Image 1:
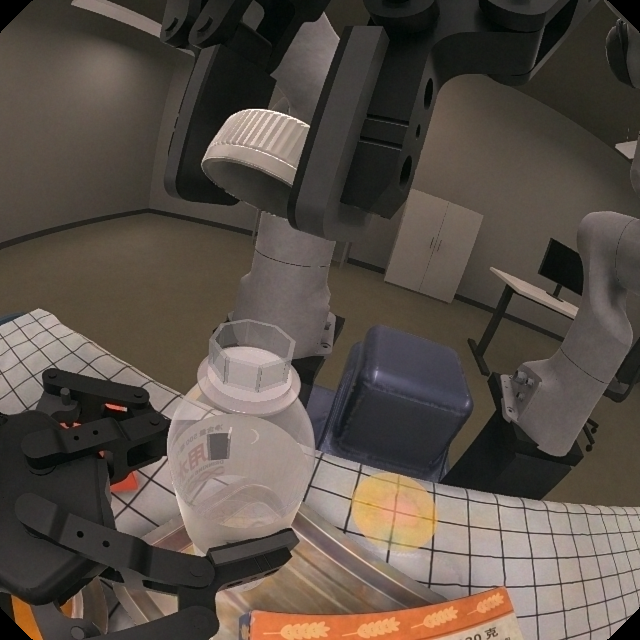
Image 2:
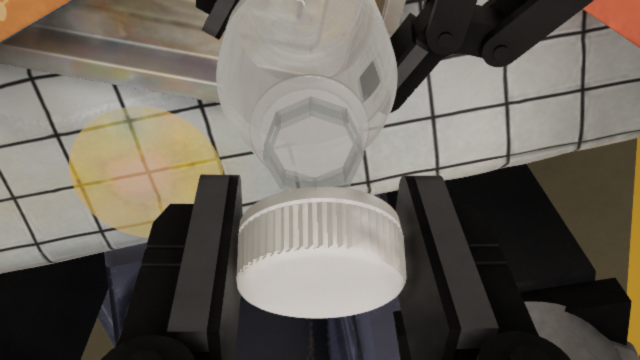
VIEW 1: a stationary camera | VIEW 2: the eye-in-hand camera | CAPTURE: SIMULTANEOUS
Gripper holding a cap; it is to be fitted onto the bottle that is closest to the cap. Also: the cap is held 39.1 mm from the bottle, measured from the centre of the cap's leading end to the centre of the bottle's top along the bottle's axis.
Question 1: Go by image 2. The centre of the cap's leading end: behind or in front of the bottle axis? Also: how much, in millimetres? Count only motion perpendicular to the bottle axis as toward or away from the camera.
6.5 mm in front
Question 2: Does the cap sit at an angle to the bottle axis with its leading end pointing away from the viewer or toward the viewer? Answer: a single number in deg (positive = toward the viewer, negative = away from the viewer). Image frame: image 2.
+26
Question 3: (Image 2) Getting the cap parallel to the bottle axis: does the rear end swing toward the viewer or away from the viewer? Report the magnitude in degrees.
26 degrees toward
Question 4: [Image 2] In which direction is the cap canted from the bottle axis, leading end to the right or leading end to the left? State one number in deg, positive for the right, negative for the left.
+1
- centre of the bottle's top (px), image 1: (253, 340)
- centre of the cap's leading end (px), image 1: (261, 194)
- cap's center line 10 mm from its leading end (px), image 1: (282, 156)
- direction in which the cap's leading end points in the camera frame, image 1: [-0.41, 0.91, 0.02]
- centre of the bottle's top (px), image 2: (314, 156)
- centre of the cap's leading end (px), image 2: (319, 228)
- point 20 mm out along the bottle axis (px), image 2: (316, 201)
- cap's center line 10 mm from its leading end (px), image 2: (320, 279)
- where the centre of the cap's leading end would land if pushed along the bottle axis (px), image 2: (314, 132)
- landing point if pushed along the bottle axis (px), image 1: (237, 349)
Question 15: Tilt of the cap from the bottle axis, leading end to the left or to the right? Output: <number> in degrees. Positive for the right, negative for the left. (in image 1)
-15
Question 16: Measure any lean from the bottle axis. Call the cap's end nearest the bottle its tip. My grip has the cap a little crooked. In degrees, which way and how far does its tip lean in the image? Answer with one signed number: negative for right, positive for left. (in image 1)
15°
